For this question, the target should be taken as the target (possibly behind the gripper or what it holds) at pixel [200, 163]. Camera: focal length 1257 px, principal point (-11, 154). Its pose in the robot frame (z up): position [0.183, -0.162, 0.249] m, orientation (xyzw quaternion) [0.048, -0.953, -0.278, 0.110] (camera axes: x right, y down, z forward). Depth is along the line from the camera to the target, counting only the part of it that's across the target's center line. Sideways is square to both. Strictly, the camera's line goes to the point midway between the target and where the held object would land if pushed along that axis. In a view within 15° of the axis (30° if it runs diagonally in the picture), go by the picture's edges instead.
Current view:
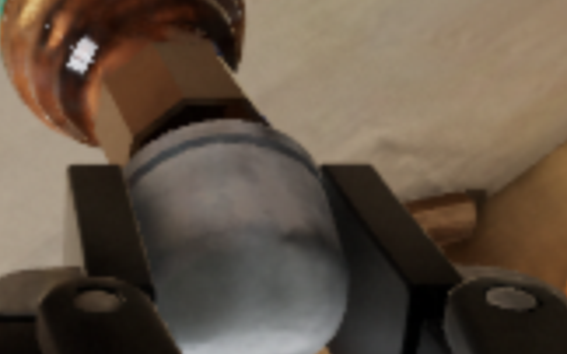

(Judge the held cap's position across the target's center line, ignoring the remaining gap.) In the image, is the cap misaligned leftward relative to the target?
Yes
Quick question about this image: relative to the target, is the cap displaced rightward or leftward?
It's displaced leftward.
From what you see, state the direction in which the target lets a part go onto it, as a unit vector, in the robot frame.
[0.00, 0.00, -1.00]
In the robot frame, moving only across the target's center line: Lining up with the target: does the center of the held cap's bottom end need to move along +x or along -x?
-x
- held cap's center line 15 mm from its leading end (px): (232, 282)
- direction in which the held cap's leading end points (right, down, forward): [-0.01, -0.59, 0.81]
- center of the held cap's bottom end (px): (214, 208)
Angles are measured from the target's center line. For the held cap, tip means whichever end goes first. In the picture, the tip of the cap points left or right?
right
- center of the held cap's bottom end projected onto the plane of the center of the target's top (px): (179, 147)
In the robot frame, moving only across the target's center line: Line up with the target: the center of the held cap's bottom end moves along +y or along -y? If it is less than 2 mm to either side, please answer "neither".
+y
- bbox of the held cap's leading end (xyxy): [105, 119, 324, 289]
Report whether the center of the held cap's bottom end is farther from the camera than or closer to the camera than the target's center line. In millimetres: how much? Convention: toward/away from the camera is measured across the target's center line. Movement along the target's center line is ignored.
4.6 mm closer
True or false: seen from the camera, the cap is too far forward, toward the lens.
True
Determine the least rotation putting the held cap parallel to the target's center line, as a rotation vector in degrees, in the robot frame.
[4, -9, 0]
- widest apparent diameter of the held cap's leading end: 220 px
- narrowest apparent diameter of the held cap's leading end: 167 px
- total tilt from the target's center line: 10 degrees
